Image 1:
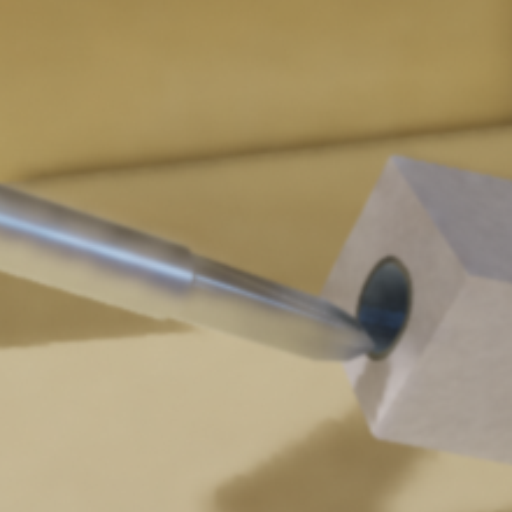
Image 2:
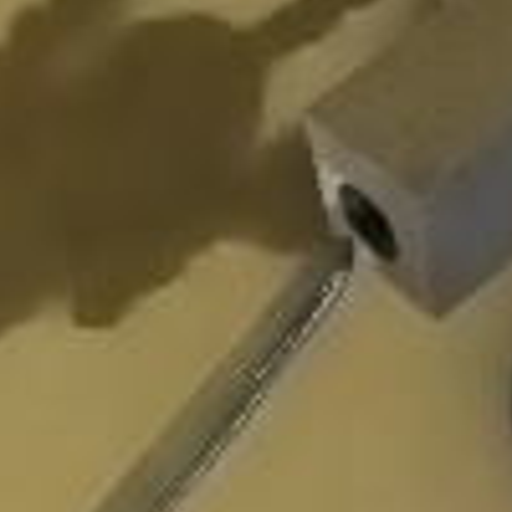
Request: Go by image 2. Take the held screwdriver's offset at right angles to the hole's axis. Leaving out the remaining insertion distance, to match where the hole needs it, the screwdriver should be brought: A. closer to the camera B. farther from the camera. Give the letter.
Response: A
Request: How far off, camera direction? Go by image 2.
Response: 4.1 mm too far from the camera.
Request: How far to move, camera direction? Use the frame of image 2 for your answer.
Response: 4.1 mm toward the camera.
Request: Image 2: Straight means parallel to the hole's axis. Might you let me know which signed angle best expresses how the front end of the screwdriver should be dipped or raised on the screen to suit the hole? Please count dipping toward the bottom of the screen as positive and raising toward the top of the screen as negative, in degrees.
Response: +14°
